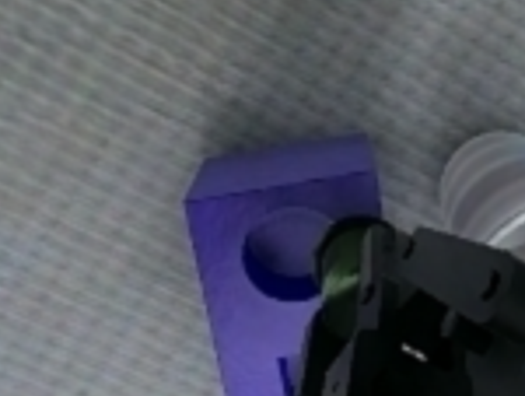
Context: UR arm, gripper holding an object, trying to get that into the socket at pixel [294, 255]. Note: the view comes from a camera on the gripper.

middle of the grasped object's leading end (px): (361, 261)
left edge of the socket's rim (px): (241, 258)
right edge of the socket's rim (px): (346, 252)
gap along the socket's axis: 10.3 mm
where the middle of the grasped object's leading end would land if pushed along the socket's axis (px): (359, 245)
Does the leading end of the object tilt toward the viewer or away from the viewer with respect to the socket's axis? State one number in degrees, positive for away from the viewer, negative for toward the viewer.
1.2
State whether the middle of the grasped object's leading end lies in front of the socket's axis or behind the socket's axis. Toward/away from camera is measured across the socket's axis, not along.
in front
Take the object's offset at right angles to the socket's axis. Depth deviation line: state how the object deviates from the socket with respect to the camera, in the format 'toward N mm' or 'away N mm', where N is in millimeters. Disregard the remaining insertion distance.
toward 2.5 mm
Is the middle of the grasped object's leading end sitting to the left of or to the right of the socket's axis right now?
right
